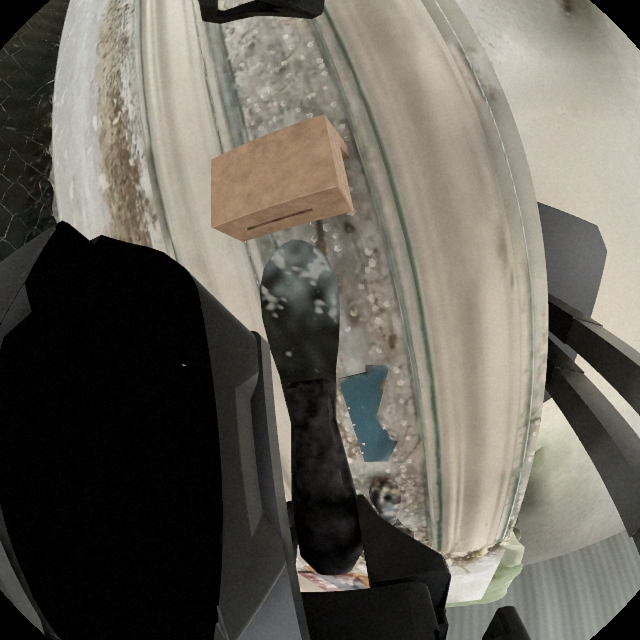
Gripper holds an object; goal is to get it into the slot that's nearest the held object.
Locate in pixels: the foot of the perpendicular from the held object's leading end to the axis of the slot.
[279, 239]

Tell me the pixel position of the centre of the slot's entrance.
[277, 219]

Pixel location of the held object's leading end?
[293, 239]

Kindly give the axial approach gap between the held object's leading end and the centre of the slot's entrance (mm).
13

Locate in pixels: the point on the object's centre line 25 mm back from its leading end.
[296, 278]

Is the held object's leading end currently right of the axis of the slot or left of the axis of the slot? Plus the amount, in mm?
8 mm right

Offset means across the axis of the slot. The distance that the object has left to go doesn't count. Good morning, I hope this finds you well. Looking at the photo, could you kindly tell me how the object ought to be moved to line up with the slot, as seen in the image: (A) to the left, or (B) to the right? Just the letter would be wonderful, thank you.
A

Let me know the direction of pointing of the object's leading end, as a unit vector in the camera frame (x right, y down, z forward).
[-0.12, -0.95, 0.30]

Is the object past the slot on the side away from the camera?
Yes

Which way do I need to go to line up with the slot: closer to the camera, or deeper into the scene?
Closer to the camera.

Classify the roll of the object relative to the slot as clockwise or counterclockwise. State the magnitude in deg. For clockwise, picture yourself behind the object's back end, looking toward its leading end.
14° clockwise

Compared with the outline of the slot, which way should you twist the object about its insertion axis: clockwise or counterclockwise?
Twist it counterclockwise.

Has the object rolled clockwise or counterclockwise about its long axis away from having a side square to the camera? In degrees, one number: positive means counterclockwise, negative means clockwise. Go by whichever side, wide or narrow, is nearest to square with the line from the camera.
8

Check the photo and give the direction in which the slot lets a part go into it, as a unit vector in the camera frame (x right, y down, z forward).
[-0.14, -0.99, 0.07]

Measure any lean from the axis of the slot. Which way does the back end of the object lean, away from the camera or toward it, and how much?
Toward the camera, 13 degrees.

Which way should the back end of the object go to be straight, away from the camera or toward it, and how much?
Away from the camera, 13 degrees.

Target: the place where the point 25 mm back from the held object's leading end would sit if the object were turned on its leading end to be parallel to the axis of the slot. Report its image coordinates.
[298, 281]

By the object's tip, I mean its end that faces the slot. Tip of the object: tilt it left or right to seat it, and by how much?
Left by 2°

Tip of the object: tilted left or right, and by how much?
Right by 2°

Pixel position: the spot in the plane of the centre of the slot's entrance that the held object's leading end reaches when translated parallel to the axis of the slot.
[290, 220]
